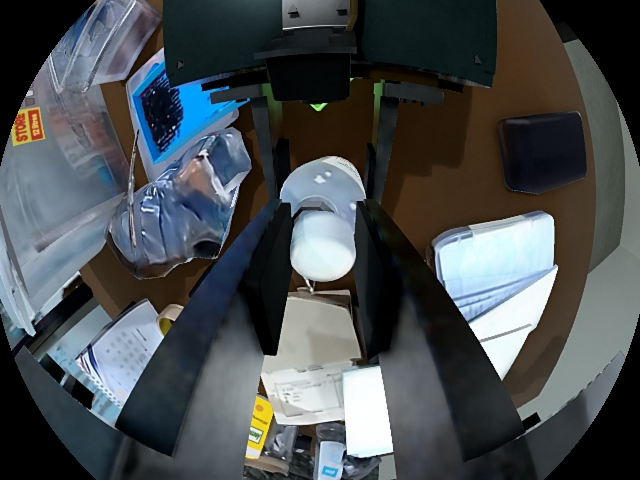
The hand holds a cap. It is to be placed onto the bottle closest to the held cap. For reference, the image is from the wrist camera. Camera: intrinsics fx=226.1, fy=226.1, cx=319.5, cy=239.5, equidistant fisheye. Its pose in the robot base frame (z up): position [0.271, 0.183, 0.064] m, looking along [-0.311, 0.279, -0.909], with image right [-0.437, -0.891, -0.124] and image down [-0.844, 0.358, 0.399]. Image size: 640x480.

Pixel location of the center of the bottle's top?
(311, 227)
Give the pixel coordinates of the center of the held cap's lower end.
(322, 236)
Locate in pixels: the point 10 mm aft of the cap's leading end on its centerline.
(322, 256)
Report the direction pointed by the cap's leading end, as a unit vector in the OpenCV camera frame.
[0.02, -0.65, 0.76]
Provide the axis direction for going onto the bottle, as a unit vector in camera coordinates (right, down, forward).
[0.12, -0.40, 0.91]
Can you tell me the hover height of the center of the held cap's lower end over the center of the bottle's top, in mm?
4.0
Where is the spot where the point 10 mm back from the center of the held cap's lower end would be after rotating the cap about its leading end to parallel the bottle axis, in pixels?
(319, 248)
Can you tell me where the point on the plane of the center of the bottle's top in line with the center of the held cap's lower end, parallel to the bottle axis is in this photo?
(324, 232)
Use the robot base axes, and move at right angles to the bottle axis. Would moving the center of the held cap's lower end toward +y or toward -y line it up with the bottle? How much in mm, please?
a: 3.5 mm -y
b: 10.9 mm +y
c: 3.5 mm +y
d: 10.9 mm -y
c
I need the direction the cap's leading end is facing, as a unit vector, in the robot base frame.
[0.30, -0.04, -0.95]
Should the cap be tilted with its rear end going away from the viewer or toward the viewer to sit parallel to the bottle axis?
toward
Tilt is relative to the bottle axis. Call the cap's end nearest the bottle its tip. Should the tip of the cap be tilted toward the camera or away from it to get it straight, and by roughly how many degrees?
Away from the camera, 14°
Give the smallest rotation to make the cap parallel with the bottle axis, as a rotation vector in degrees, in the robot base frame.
[2, 18, 0]
